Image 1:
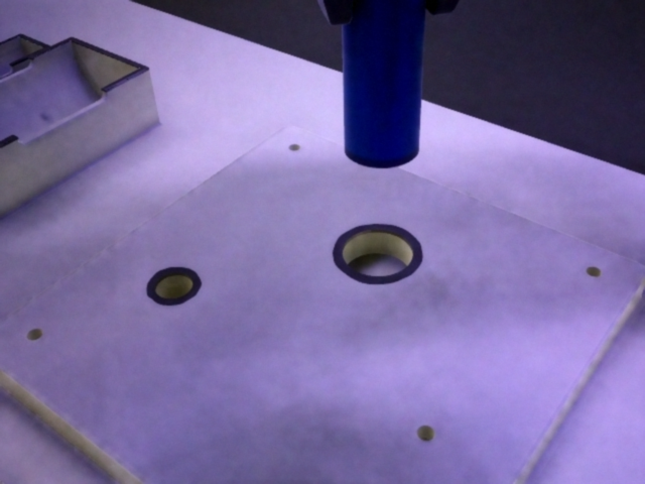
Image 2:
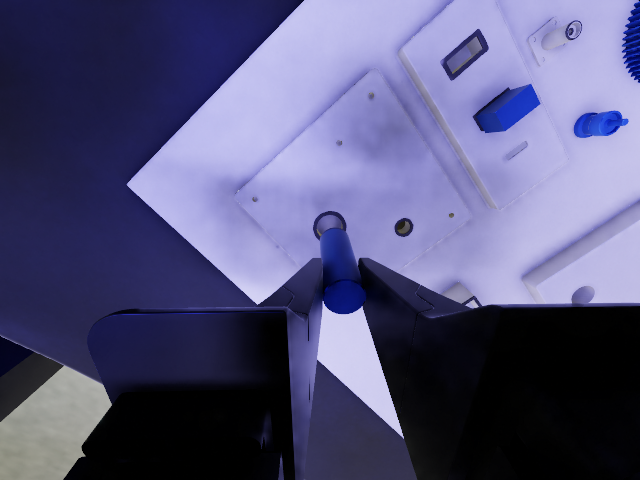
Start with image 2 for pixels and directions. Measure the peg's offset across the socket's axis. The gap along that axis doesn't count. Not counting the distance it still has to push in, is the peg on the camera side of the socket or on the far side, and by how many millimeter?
On the camera side, 2 mm.
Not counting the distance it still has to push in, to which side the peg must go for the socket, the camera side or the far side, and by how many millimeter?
To the far side, 2 mm.
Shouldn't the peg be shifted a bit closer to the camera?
No
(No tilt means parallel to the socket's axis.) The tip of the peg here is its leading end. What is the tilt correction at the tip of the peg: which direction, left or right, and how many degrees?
Left, 2.5°
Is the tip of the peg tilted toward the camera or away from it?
toward
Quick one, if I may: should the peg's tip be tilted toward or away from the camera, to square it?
Away
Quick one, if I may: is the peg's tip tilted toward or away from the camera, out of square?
Toward
